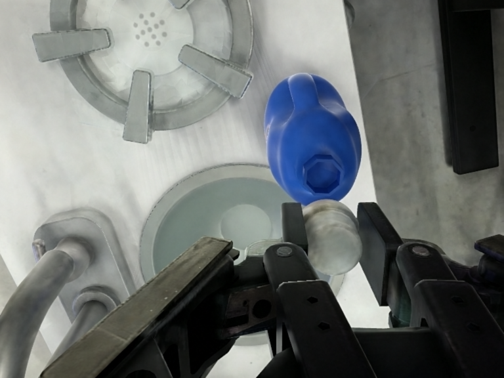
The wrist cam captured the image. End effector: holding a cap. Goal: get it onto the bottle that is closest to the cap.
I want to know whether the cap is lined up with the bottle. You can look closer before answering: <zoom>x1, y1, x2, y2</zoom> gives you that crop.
<zoom>220, 140, 370, 290</zoom>
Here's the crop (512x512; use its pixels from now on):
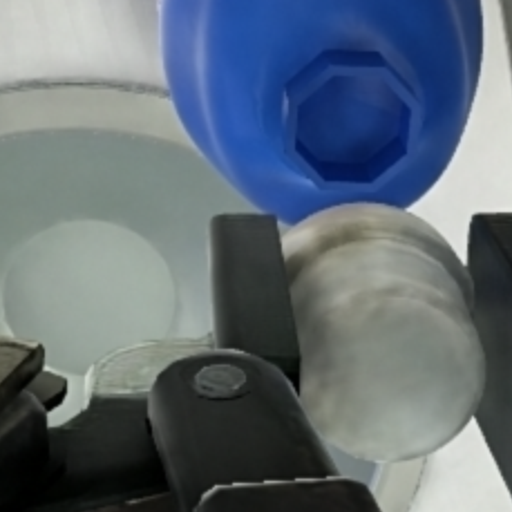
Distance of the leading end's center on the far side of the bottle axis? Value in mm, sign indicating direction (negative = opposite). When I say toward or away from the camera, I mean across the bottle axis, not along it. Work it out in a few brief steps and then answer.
Leading end at (359, 303), bottle at (353, 130)
Gap along the axis ≈ 40.5 mm
Pushed straight on, it lands at (323, 177)
Its miss has a component of 36.0 px away from the camera
Scale that way ≈ 6.62 px/mm
Offset = 36.0 / 6.62 = 5.4 mm
Answer: 5.4
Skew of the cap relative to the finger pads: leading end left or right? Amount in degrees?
1° right
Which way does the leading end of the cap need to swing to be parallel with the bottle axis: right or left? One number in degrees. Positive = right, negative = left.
3
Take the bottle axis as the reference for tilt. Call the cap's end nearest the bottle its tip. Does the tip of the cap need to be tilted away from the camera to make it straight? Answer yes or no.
no
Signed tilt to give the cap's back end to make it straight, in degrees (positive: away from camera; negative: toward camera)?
+7°
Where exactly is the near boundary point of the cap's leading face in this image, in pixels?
(326, 206)
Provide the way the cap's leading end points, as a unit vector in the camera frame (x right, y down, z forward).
[0.02, -0.23, 0.97]
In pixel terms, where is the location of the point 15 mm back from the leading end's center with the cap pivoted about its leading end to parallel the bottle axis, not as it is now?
(376, 365)
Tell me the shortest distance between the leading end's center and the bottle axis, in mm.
8.0
